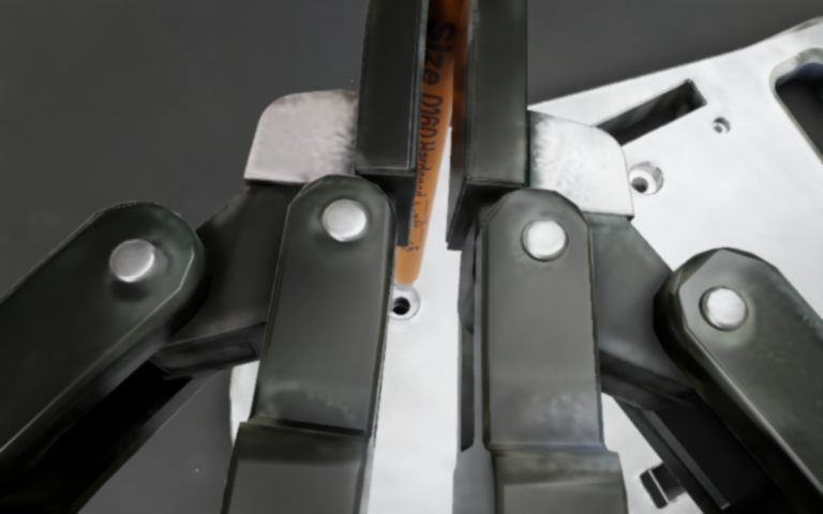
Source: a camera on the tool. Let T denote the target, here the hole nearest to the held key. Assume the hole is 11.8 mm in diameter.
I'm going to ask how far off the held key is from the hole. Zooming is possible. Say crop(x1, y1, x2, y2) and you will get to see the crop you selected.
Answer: crop(340, 220, 490, 370)
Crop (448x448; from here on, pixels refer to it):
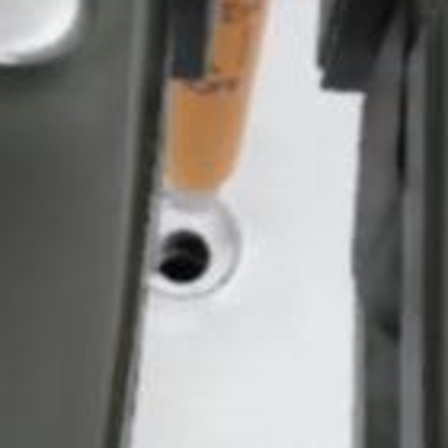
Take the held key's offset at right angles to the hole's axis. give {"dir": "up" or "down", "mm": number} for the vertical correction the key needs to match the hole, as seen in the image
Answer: {"dir": "up", "mm": 4.5}
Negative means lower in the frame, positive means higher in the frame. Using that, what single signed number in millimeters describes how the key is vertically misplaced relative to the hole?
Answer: -4.5 mm
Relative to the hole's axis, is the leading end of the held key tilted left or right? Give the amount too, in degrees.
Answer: 1° left
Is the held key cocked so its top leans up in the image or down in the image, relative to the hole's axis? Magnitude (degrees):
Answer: 5° up
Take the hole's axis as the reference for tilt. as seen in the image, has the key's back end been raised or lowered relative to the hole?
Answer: it's been raised.
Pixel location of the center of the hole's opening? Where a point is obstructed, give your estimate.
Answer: (184, 243)
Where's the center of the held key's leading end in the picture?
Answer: (191, 194)
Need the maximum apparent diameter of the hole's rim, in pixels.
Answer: 105
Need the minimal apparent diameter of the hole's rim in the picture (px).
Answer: 101
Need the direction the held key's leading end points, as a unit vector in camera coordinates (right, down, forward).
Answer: [-0.06, 0.38, 0.92]
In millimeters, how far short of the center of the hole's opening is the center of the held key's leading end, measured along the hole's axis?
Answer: Hard to tell from nearly end-on: about 32 to 58 mm. A look from the side would settle it.
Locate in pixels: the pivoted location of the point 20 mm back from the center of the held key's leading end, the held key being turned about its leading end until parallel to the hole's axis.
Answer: (197, 135)
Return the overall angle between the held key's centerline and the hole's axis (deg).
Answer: 5
